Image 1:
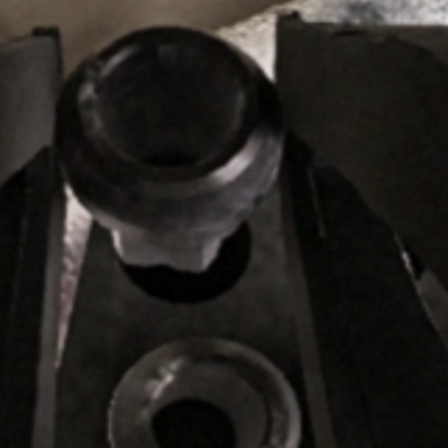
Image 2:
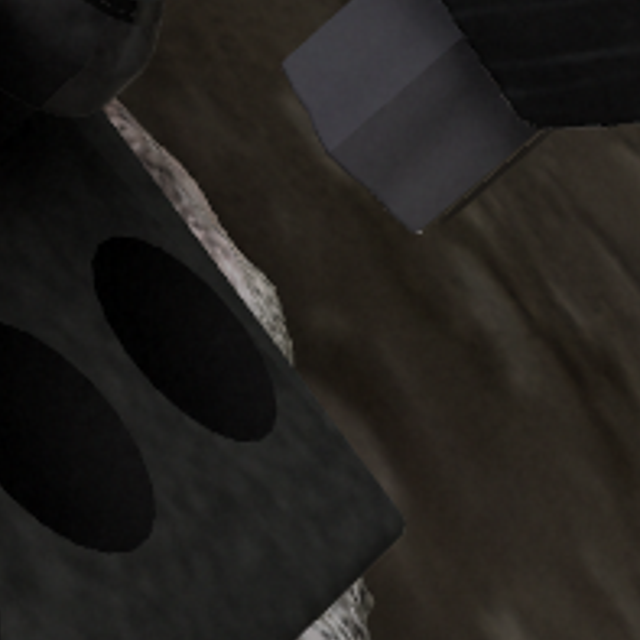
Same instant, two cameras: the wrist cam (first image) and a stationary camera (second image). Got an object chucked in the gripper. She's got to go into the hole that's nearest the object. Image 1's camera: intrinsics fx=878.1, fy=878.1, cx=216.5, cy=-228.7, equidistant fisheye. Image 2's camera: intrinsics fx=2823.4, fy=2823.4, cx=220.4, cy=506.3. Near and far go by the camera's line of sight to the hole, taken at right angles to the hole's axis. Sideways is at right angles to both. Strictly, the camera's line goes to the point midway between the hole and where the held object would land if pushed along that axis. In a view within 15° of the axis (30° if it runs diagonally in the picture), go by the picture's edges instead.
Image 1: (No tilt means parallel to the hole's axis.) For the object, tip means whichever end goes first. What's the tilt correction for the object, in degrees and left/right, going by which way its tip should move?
4° left
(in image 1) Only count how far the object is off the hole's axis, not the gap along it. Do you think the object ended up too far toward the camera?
Yes
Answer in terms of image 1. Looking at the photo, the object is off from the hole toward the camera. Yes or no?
Yes
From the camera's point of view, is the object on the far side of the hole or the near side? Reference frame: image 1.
The near side
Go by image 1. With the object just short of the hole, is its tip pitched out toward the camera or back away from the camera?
Back away from the camera
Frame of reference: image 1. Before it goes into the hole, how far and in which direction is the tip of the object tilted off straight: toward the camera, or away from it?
2° away from the camera
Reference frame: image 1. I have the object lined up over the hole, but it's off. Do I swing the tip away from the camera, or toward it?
Toward the camera.
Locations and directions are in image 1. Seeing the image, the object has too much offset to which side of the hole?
The left
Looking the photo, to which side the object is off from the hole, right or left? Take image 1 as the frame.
Left
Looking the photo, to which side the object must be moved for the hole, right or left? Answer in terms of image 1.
Right
